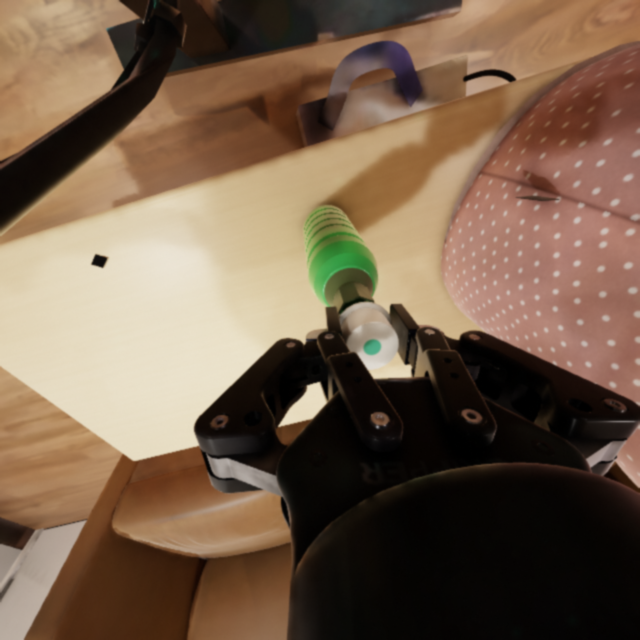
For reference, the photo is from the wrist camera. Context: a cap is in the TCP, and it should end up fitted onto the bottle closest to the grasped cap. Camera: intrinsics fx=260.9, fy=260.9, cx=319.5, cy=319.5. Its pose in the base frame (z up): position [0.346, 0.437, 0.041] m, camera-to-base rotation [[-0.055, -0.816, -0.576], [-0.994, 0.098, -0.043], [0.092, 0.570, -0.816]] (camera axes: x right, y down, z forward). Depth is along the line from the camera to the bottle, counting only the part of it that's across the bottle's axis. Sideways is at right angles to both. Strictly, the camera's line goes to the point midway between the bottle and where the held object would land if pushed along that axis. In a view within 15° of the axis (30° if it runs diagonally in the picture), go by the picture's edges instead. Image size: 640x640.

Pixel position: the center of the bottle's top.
(357,314)
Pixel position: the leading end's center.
(363,328)
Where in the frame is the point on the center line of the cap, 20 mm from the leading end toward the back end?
(371,344)
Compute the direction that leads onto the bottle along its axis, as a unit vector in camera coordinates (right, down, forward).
[-0.09, -0.57, 0.82]
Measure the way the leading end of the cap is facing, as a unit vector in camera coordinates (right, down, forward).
[-0.07, -0.41, 0.91]
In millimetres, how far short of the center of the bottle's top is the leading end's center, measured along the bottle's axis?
19 mm
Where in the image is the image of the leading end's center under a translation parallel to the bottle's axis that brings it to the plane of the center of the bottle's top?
(356,311)
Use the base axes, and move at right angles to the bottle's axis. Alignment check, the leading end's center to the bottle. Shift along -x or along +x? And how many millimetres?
-x, 3 mm
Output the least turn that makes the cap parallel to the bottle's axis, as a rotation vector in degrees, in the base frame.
[1, -11, 0]
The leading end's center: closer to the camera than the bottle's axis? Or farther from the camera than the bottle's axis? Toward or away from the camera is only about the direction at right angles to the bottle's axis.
Closer
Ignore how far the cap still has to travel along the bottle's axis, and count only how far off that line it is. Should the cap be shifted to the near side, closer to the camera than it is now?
No
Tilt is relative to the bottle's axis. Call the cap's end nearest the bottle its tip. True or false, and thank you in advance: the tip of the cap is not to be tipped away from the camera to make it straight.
True
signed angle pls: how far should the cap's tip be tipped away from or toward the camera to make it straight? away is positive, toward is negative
-11°
